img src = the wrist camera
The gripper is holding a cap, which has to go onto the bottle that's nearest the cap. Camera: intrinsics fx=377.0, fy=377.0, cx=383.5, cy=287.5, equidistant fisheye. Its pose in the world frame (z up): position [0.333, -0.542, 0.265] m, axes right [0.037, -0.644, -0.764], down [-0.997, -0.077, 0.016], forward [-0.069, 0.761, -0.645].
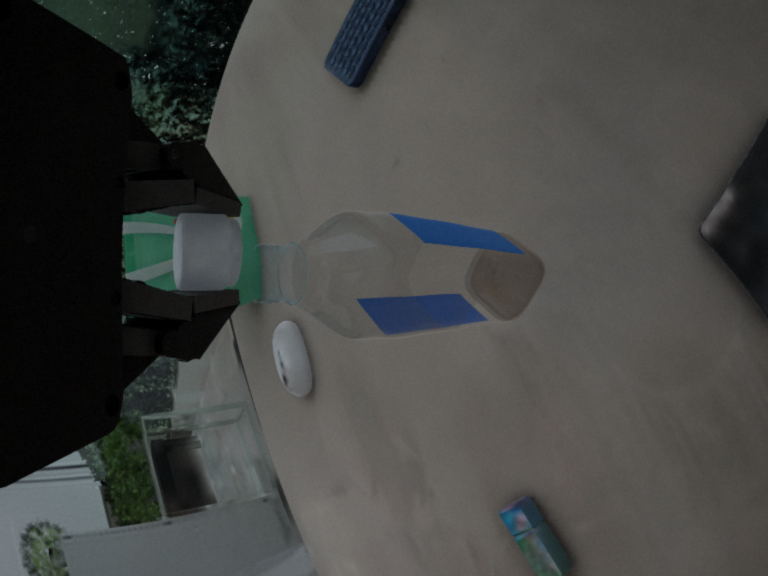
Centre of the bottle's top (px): (259, 273)
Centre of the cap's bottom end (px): (232, 252)
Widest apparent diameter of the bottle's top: 61 px
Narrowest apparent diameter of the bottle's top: 22 px
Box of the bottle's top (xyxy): [249, 243, 270, 303]
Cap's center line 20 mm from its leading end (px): (187, 251)
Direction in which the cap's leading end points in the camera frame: [0.78, -0.02, 0.63]
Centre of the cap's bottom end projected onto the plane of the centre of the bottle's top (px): (258, 253)
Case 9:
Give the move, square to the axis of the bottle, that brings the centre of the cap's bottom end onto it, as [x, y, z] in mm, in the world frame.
[-9.1, -1.5, 0.0]
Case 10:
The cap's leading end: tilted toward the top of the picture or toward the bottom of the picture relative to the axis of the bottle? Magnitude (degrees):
0 deg
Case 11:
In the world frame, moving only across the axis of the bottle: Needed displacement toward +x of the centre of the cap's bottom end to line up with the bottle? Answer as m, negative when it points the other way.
-0.0091
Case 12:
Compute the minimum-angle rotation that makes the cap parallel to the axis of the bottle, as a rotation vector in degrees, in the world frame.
[1, 0, 0]
